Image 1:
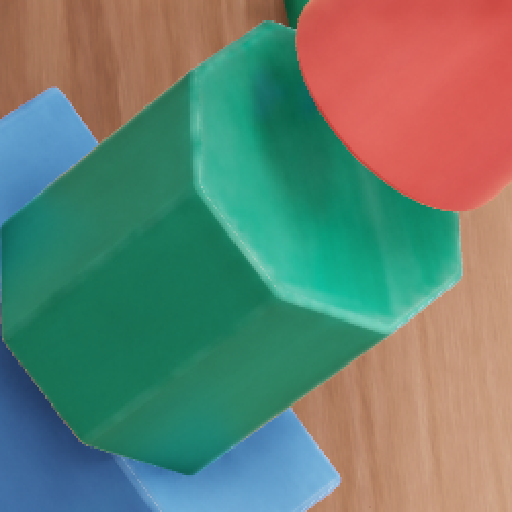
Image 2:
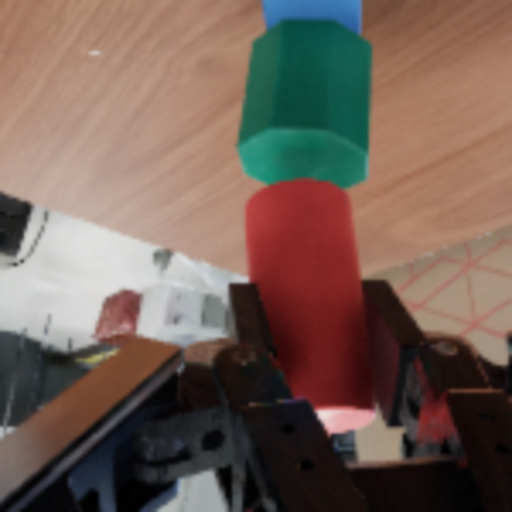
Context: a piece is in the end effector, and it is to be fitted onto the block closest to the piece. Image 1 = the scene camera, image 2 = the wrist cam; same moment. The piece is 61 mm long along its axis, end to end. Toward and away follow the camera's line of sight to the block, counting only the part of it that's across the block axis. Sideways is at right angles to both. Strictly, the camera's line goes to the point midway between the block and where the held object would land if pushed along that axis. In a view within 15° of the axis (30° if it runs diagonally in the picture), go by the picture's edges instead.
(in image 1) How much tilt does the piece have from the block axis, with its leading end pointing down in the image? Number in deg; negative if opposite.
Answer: 4
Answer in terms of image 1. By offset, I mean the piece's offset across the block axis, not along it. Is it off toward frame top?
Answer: Yes
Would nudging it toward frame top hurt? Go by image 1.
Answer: Yes
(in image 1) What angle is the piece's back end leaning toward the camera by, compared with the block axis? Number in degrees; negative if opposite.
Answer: -10
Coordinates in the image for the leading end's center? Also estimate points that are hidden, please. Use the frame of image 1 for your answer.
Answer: [397, 103]
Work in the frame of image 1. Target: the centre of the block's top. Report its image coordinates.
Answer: [331, 172]
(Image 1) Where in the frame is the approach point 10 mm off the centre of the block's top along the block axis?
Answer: [384, 131]
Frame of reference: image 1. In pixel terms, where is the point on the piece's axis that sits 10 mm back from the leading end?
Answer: [455, 51]
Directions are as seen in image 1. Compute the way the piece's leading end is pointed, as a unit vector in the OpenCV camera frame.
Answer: [-0.64, 0.55, 0.54]
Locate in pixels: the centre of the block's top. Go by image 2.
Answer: [303, 165]
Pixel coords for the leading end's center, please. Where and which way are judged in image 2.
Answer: [297, 207]
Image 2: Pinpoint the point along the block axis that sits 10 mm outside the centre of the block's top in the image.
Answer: [301, 196]
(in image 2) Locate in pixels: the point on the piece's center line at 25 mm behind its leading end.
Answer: [305, 289]
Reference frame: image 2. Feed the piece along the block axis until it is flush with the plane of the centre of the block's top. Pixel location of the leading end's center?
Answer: [301, 162]
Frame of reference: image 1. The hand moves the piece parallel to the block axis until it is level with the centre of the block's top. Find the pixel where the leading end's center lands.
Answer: [320, 163]
